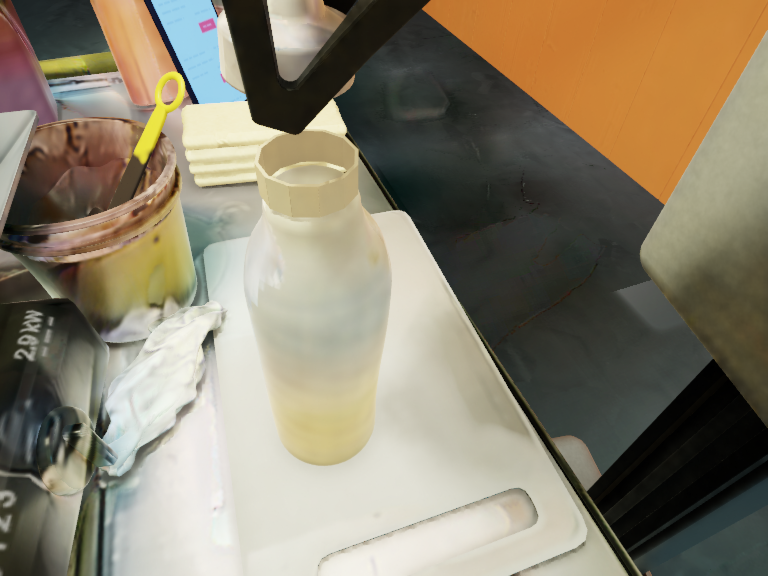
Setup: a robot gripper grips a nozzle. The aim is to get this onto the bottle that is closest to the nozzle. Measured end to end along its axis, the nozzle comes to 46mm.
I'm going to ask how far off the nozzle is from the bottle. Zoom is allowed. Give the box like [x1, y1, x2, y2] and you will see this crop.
[150, 0, 410, 260]
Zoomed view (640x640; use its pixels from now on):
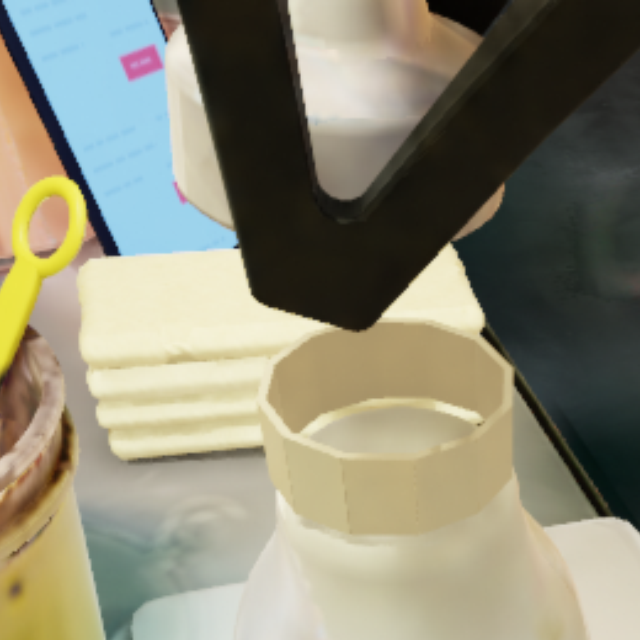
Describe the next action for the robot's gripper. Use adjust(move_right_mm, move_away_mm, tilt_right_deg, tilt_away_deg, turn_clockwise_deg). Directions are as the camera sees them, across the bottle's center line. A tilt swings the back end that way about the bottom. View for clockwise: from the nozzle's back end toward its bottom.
adjust(3.9, -0.3, -5, -1, 0)
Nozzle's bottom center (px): [340, 186]
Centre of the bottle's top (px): [387, 383]
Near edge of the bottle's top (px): [395, 460]
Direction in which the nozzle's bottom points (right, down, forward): [-0.13, 0.69, 0.71]
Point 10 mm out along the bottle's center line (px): [382, 323]
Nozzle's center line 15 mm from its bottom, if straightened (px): [328, 66]
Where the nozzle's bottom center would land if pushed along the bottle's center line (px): [361, 384]
